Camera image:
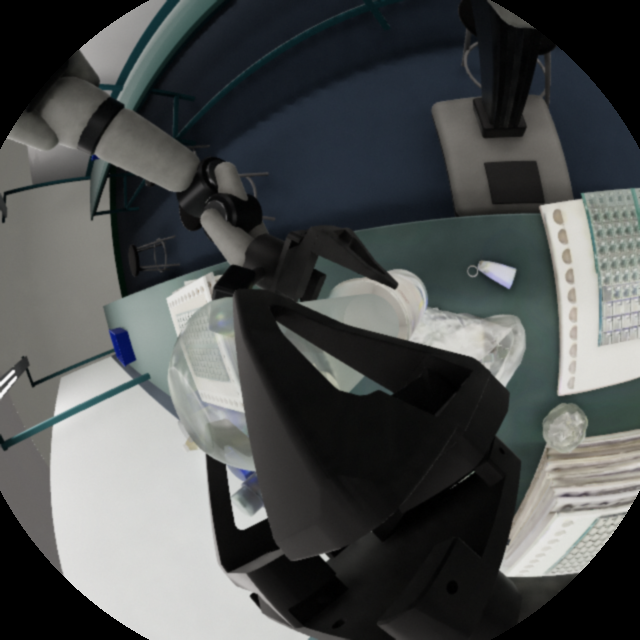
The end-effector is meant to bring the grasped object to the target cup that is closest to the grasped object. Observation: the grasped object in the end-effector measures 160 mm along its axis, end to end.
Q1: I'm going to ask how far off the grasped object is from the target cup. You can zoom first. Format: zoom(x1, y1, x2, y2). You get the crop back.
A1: zoom(90, 190, 480, 580)
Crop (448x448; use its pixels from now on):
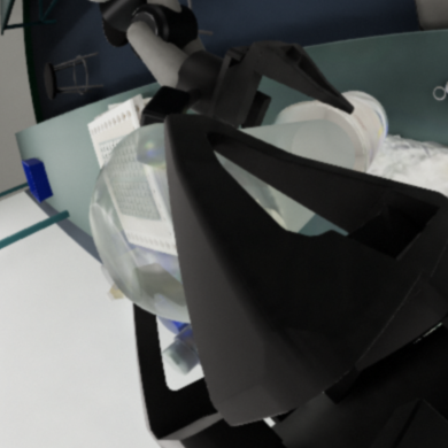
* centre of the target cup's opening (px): [312, 157]
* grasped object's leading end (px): [321, 154]
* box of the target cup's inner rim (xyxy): [267, 104, 364, 204]
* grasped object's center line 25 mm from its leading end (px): [305, 162]
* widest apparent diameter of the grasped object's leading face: 70 px
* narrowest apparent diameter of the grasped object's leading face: 61 px
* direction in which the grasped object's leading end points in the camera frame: [0.59, -0.21, 0.78]
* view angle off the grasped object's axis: 28.8°
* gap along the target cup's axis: 7.3 mm
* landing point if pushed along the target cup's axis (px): [325, 151]
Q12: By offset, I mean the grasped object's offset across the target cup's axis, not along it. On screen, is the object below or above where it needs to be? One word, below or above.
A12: above
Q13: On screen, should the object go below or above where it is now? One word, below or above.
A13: below
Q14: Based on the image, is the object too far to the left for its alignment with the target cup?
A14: No
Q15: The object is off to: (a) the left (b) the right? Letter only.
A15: b
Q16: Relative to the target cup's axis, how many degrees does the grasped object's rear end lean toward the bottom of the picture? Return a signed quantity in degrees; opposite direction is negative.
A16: -4.0
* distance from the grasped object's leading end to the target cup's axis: 12.6 mm
